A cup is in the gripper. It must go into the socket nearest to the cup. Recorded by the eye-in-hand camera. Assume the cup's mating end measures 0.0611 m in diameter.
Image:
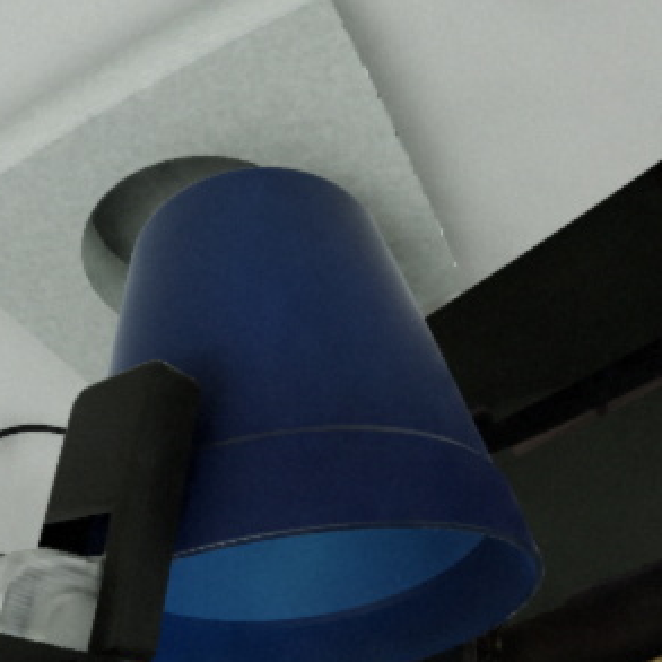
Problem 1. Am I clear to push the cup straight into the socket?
No. Move the cup 13 mm to the left and 12 mm away from the viewer. Then slide it straight in.
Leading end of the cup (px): (256, 265)
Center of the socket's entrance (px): (202, 256)
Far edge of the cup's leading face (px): (260, 346)
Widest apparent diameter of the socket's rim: 241 px
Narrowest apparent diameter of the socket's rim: 181 px
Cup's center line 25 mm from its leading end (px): (268, 348)
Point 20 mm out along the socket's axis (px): (204, 312)
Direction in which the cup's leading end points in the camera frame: [-0.10, -0.73, 0.68]
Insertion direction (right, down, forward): [-0.09, -0.73, 0.68]
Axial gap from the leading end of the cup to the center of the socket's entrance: 18 mm
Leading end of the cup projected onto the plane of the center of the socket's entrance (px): (250, 216)
